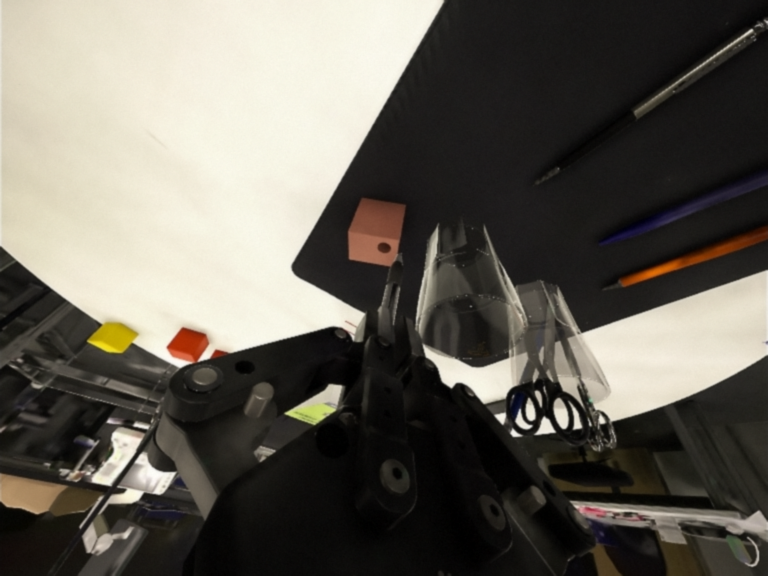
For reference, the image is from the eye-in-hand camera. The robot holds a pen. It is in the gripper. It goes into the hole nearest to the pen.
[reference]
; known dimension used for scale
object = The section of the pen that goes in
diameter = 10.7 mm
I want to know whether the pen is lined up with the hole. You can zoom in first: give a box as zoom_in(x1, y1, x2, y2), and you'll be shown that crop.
zoom_in(360, 200, 460, 300)
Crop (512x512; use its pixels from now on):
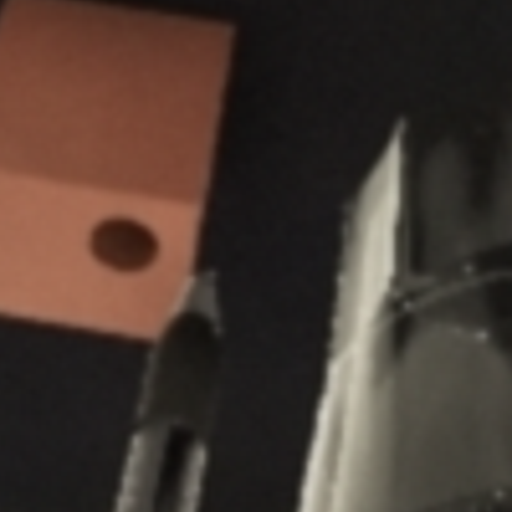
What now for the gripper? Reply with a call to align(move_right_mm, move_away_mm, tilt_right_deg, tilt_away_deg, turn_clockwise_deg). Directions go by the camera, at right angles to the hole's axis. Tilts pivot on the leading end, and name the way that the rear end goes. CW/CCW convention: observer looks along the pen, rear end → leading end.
align(-13.9, 10.3, 1, 5, 0)
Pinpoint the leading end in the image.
(203, 279)
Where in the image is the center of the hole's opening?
(123, 245)
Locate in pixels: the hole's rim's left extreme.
(89, 238)
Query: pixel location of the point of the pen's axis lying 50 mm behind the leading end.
(158, 502)
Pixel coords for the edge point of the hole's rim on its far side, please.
(119, 271)
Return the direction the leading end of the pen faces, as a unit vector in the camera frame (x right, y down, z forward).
[0.16, -0.68, 0.72]
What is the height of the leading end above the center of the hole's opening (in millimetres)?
15.9 mm
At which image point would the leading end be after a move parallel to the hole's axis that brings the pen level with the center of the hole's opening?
(214, 216)
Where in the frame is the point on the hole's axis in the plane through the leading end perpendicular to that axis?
(108, 308)
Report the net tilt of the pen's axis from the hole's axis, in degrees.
6°
